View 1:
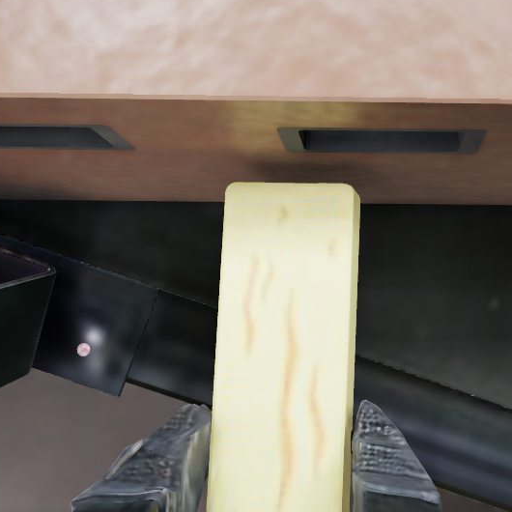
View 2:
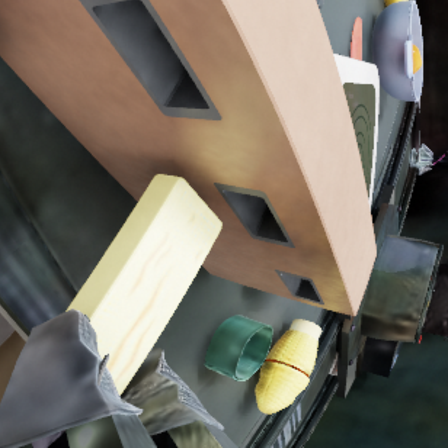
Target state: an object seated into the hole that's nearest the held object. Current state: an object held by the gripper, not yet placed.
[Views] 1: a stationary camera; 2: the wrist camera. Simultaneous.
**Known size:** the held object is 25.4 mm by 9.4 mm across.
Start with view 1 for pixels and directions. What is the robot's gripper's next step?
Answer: Turn the object 6° clockwise, as seen from its tail end. Shift the object 16.3 mm right and 13.6 mm towards the camera. Then slide it straight in.
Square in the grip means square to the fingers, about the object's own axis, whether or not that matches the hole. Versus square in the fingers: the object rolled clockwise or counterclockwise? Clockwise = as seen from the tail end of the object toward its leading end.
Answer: counterclockwise
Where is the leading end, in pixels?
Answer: [294, 186]
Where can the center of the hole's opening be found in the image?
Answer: [381, 141]
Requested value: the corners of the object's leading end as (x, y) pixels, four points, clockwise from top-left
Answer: [225, 181], [354, 182], [360, 192], [239, 190]
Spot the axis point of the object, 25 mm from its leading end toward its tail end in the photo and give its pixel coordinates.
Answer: [288, 313]
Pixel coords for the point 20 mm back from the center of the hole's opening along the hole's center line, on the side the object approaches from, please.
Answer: [380, 250]
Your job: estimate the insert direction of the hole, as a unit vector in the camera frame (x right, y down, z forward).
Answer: [0.01, -0.99, 0.15]
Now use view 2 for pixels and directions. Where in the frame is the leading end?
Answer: [192, 198]
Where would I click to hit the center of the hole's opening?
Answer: [257, 218]
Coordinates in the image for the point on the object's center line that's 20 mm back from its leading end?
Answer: [156, 259]
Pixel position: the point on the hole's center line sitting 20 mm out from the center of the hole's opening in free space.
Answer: [229, 277]
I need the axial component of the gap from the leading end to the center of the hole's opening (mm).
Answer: 5.8
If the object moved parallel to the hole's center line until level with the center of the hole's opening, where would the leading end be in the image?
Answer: [201, 181]
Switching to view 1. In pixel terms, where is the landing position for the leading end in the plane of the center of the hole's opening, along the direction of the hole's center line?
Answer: [295, 157]
